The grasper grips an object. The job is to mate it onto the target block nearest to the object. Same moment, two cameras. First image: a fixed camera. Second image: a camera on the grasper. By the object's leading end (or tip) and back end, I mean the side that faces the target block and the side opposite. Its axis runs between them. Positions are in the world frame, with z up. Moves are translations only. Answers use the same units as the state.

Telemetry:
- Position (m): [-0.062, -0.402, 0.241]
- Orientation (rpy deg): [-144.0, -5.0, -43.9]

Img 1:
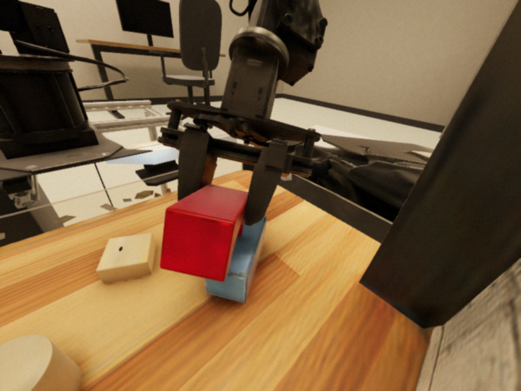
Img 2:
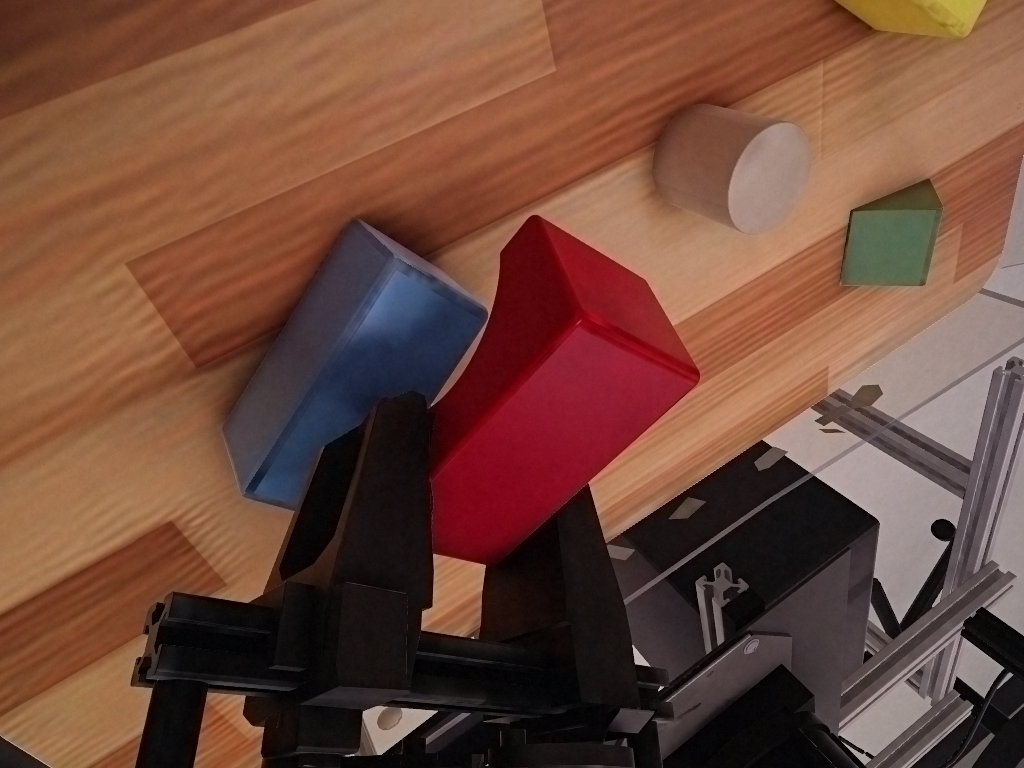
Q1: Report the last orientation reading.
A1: [-144.0, -5.0, -43.9]
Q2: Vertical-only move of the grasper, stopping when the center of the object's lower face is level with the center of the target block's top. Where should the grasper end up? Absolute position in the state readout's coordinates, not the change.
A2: [-0.062, -0.402, 0.229]
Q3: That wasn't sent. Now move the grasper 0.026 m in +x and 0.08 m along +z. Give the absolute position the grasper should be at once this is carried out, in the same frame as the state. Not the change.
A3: [-0.036, -0.402, 0.321]
